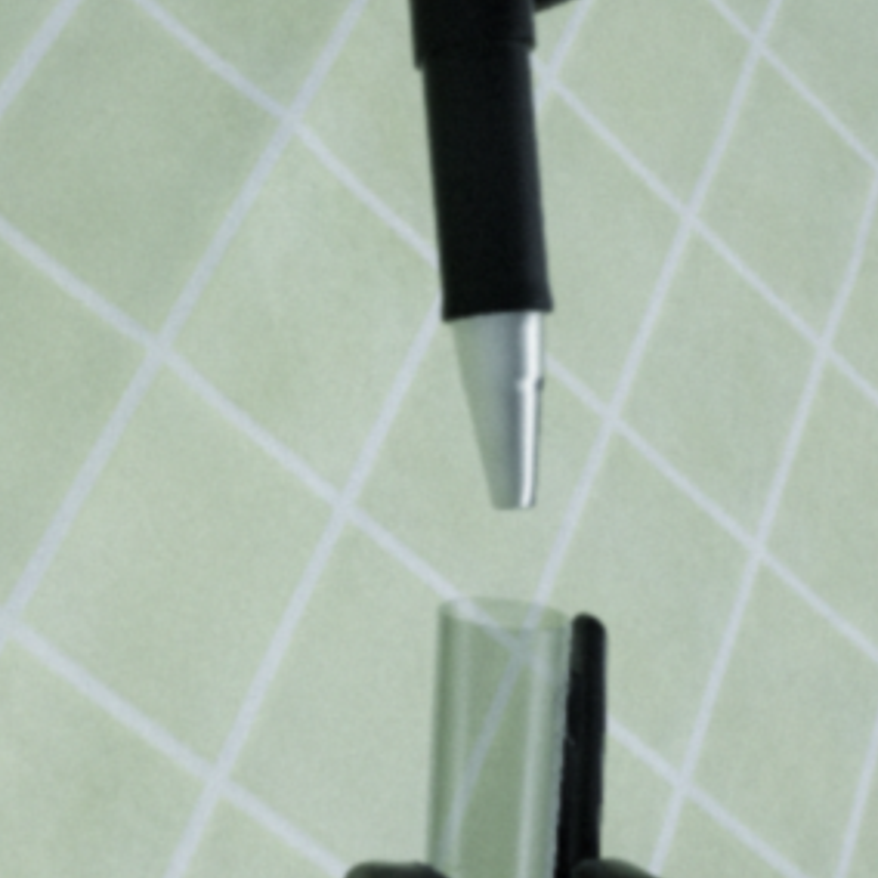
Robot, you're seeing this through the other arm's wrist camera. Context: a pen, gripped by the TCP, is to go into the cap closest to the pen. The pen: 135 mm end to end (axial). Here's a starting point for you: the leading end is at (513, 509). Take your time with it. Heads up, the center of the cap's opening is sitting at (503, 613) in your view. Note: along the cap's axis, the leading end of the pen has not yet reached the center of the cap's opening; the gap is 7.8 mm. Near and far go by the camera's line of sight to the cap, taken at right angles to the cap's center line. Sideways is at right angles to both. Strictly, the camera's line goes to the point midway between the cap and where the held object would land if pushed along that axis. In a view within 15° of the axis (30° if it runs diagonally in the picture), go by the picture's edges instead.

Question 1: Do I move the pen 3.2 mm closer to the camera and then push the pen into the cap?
Not yet. Swing the pen's rear end 8° right and 8° closer to the camera, pivoting on its leading end. Then make that move, and guide it straight in.
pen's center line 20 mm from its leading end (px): (492, 260)
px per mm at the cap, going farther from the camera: 3.0
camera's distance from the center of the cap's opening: 11.9 cm
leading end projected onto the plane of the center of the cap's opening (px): (507, 604)
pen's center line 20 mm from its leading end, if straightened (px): (530, 256)
